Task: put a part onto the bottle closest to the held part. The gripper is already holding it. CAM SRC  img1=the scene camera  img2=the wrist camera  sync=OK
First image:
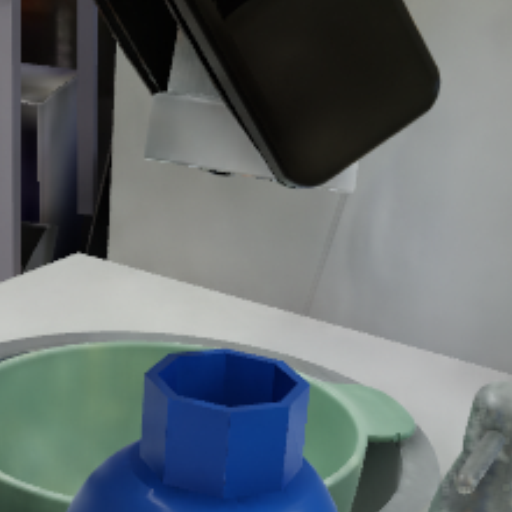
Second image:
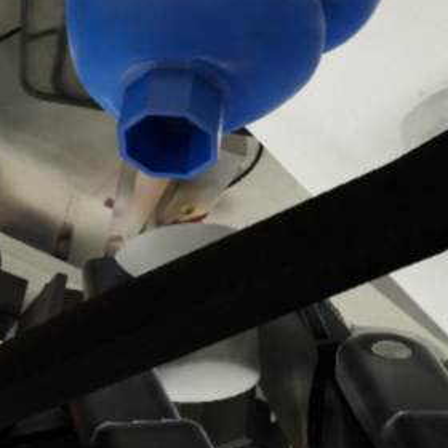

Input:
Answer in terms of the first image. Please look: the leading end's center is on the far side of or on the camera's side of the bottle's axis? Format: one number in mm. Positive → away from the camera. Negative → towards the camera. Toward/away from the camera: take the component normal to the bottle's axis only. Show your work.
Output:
The first image: leading end at (248, 178), bottle at (227, 378)
The second image: leading end at (185, 255), bottle at (167, 145)
Let g be the gap along the axis, d the offset away from the first image's camera, and s the offset to the right in the first image
s ≈ 0.6 mm
In the first image it looks 23.7 mm out along the axis: 0.93 g + 0.38 d = 23.7
In the second image it looks 6.3 mm across the axis (right is positive): 0.96 d - 0.3 s = 6.3
Solving: g = 22.7 mm, d = 6.8 mm
Answer: 6.8

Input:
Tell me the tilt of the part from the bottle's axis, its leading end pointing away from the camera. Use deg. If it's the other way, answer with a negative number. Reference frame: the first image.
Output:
-16

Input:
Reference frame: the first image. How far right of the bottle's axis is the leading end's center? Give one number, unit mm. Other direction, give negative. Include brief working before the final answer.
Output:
Leading end at (248, 178), bottle at (227, 378)
Gap along the axis ≈ 22.9 mm
Pushed straight on, it lands at (234, 358)
Its miss has a component of 5.1 px right
Scale that way ≈ 8.13 px/mm
Offset = 5.1 / 8.13 = 0.6 mm
Answer: 0.6
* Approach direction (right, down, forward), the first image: [-0.09, 0.88, 0.47]
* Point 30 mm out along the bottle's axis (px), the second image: (145, 273)
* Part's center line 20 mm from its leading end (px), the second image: (199, 363)
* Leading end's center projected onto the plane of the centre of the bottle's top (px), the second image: (199, 159)

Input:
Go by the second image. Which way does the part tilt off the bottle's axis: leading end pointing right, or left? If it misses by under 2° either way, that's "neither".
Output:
Left
